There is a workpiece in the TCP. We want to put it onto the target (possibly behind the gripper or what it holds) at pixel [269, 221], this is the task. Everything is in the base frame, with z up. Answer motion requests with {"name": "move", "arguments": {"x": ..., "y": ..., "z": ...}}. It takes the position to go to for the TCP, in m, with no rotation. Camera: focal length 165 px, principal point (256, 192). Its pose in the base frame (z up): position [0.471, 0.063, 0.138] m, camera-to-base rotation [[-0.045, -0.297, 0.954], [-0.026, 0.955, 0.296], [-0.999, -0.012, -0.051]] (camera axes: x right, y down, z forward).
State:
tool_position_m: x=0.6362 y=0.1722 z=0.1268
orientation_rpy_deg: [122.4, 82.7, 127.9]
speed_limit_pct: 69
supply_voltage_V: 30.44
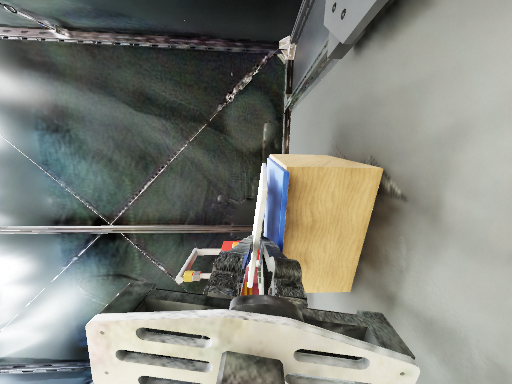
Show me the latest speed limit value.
69%

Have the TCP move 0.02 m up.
{"name": "move", "arguments": {"x": 0.6362, "y": 0.1722, "z": 0.1468}}
